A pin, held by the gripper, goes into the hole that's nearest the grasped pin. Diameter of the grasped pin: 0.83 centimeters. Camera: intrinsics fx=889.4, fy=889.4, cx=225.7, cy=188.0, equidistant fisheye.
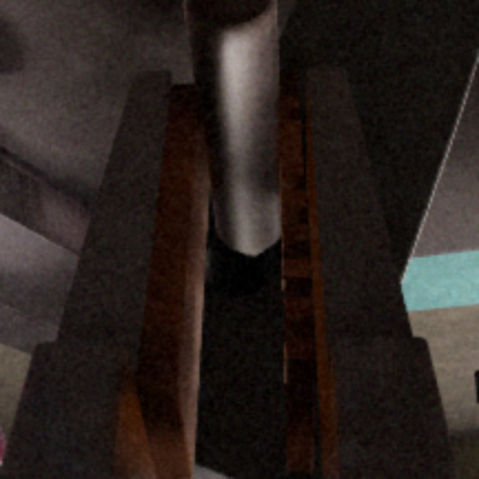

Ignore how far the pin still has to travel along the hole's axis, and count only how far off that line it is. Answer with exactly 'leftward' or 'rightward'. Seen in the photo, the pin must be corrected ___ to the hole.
leftward

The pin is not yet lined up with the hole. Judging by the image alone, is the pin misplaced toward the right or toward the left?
Toward the right

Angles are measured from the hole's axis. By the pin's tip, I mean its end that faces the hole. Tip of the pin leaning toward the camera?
Yes

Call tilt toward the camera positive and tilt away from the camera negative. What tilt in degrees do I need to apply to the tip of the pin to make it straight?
-7°
